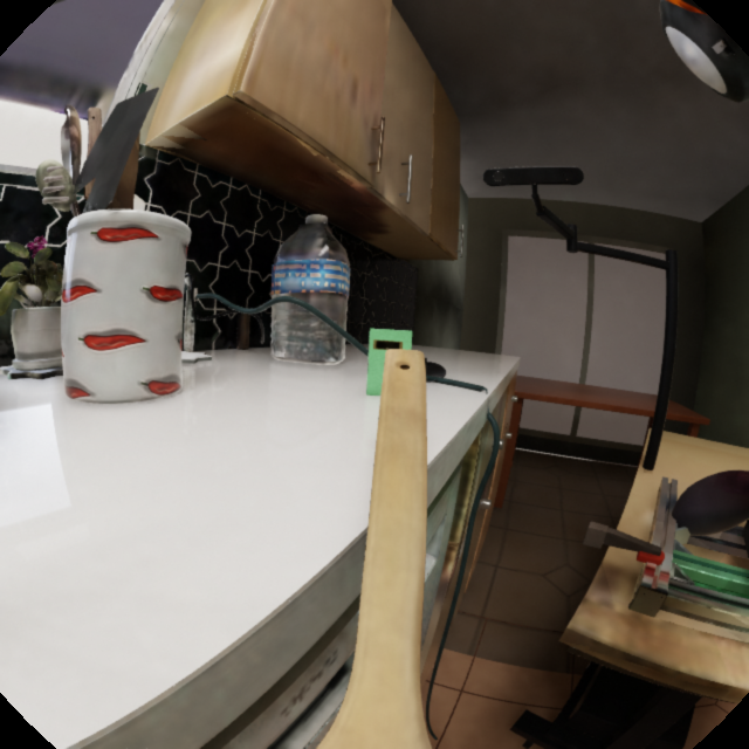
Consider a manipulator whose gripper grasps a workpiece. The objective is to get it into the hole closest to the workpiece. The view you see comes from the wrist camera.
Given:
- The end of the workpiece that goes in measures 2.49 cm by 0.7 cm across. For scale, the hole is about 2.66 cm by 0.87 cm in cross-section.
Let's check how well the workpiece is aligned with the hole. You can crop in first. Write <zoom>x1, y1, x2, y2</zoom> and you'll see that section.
<zoom>320, 290, 510, 480</zoom>
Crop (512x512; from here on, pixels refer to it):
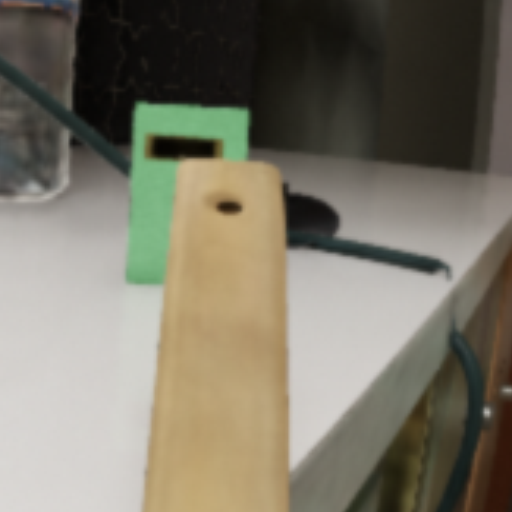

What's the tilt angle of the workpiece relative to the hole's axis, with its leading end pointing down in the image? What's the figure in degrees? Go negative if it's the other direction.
-25

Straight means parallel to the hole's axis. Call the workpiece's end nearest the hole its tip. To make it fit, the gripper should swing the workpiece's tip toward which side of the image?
Left

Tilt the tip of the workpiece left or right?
Left

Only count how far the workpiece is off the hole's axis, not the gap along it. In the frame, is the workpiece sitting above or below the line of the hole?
Above

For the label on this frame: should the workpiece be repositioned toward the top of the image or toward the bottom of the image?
Bottom
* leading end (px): x=228, y=170
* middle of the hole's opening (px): x=184, y=148
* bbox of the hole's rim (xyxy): [151, 136, 216, 160]
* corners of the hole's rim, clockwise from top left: x=152, y=136, x=216, y=139, x=215, y=160, x=151, y=157
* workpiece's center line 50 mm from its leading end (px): x=224, y=295
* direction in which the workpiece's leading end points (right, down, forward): [0.09, -0.55, 0.83]

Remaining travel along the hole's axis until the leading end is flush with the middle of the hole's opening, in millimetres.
Unclear from nearly end-on: about 144 to 182 mm. A side view would help.
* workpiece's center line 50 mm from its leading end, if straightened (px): x=259, y=191
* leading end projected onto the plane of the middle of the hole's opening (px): x=184, y=139
